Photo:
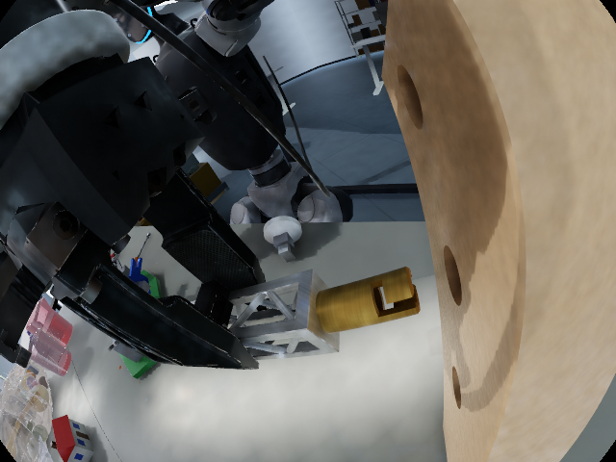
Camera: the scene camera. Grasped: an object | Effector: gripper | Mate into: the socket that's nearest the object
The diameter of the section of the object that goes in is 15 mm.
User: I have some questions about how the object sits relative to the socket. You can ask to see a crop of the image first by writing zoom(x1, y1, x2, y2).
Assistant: zoom(260, 150, 520, 410)
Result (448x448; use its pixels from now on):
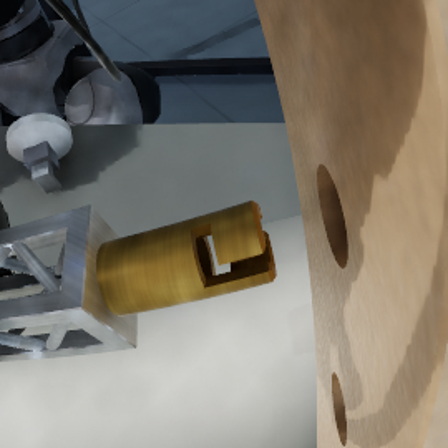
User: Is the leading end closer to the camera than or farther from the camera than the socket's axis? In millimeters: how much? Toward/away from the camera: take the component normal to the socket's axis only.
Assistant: 2 mm farther
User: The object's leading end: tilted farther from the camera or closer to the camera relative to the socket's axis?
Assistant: closer
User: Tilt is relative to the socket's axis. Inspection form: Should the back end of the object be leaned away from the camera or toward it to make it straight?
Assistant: The back end should be leaned 7.1° toward the camera.
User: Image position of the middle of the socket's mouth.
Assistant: (331, 216)
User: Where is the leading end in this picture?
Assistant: (267, 239)
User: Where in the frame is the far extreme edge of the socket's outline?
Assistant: (322, 219)
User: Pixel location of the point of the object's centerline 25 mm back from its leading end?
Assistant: (138, 273)
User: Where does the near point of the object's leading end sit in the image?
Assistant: (264, 241)
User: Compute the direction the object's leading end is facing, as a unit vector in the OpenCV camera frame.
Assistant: [0.86, -0.32, -0.39]
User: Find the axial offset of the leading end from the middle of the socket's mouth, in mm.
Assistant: 12
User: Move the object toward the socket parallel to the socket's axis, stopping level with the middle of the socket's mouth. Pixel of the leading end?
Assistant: (331, 223)
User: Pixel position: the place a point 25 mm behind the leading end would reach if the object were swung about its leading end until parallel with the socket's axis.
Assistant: (131, 268)
